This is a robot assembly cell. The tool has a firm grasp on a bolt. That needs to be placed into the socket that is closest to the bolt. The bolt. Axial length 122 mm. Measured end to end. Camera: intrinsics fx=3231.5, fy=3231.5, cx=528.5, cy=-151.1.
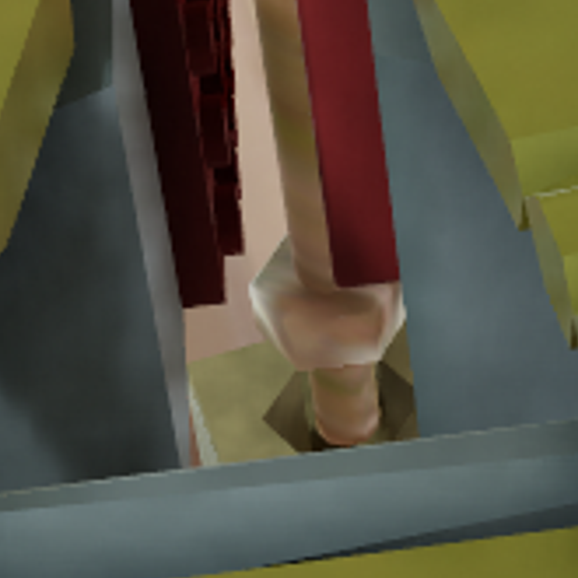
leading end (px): (348, 422)
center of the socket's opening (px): (342, 406)
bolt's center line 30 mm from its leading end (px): (304, 102)
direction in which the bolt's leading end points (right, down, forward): [0.06, 0.80, 0.60]
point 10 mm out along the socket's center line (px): (324, 298)
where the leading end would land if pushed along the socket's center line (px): (351, 437)
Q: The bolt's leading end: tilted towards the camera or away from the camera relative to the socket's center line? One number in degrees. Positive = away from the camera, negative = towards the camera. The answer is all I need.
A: 6
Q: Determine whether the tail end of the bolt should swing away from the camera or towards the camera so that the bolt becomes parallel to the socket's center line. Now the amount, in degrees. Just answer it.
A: away, 6°
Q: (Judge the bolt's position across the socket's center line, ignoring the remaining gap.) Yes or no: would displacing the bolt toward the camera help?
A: No
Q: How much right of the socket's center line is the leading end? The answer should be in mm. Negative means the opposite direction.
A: 0
